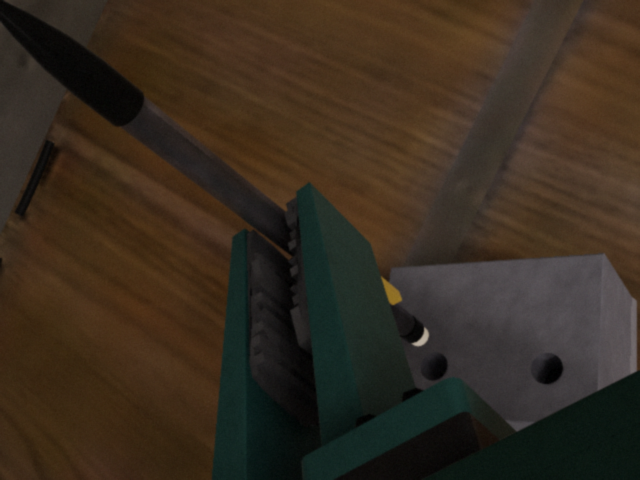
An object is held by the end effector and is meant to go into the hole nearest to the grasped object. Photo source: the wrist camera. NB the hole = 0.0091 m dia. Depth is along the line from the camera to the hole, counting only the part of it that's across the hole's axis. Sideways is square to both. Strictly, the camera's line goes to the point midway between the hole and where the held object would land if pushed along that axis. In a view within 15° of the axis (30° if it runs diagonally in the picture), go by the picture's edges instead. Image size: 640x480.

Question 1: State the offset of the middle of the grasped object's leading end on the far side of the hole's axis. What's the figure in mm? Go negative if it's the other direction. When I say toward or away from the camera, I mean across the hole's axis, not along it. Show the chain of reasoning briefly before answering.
Leading end at (420, 337), hole at (433, 366)
Gap along the axis ≈ 10.0 mm
Pushed straight in, it lands at (434, 348)
Its miss has a component of 10.1 px to the far side
Scale that way ≈ 2.81 px/mm
Offset = 10.1 / 2.81 = 3.6 mm
Answer: +3.6
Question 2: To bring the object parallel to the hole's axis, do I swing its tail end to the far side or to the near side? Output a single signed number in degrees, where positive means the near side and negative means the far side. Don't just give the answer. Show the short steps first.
If it were straight, the object would be seen about 33° from end-on
It's seen about 34° from end-on
Its tail end leans 34 - 33 = 1° to the far side, so its leading end points to the near side
Answer: +1
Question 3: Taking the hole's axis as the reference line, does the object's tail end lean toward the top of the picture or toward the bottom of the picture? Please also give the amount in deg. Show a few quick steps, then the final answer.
Leading end at (420, 337)
50 mm back along its center line: (332, 268)
If it were straight, that would be at (333, 271)
The difference has a component of 1.9 px toward the top of the picture
At about 3.94 px/mm, that's 1.9 / 3.94 = 0.5 mm
Its tail end leans asin(0.5 / 50) = 1° that way, so its leading end points toward the bottom of the picture
Answer: up, 1°
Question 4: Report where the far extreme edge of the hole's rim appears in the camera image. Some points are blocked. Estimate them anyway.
(423, 358)
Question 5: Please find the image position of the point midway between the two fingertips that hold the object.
(302, 243)
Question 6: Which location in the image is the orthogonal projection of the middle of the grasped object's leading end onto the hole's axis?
(419, 356)
